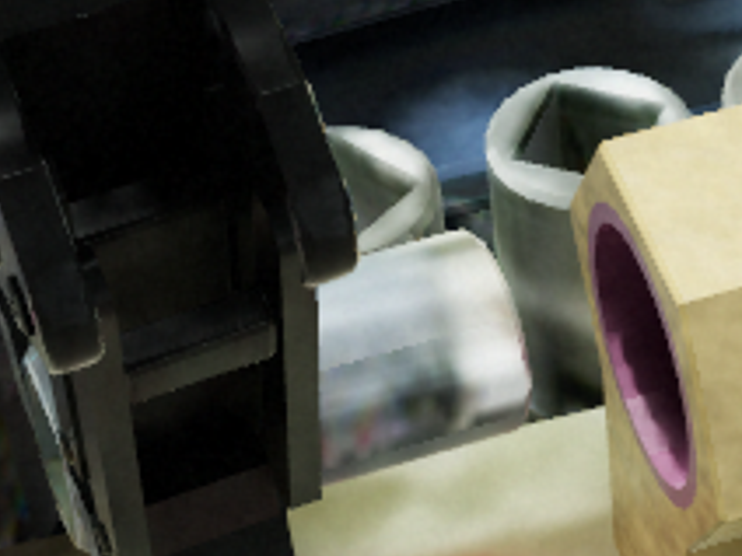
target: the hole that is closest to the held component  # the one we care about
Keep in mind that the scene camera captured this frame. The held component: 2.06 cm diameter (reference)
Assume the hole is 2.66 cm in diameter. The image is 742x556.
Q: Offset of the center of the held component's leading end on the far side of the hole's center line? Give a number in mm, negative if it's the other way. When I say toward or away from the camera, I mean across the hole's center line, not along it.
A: 10.0

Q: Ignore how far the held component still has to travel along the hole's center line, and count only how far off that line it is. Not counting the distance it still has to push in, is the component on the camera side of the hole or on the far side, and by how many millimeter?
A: On the far side, 10.0 mm.

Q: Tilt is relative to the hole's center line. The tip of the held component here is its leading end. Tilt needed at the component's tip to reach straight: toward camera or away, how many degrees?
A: Toward, 5°

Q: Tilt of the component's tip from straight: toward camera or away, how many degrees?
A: Away, 5°
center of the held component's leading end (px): (494, 328)
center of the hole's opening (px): (640, 355)
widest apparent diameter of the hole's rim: 277 px
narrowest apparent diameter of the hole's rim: 59 px
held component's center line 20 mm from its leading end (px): (303, 381)
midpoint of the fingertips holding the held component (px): (157, 487)
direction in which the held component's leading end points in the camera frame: [0.92, -0.26, 0.30]
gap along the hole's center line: 11.3 mm
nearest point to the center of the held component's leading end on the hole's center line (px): (529, 387)
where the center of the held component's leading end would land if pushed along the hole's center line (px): (602, 298)
